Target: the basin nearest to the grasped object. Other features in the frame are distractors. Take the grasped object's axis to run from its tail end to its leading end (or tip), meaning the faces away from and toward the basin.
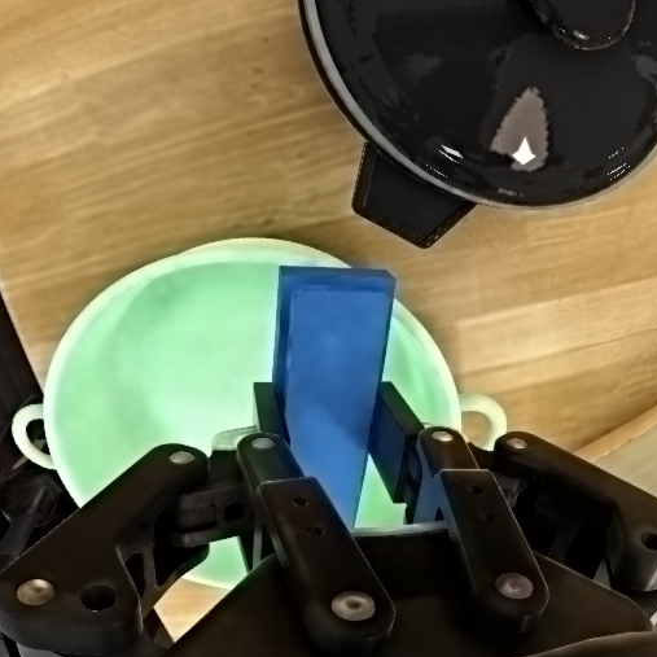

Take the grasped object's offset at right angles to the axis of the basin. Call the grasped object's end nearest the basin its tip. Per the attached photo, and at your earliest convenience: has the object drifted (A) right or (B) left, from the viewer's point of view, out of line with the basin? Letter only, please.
A

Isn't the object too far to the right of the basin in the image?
Yes

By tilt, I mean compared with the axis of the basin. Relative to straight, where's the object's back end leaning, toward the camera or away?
It's leaning toward the camera.

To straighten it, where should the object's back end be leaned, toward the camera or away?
It should be leaned away from the camera.

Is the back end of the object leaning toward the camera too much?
Yes

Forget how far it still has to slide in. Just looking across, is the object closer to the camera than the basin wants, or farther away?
closer

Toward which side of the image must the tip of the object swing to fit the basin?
Right

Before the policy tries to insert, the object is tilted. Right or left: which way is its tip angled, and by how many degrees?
Left, 8 degrees

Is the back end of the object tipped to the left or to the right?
right
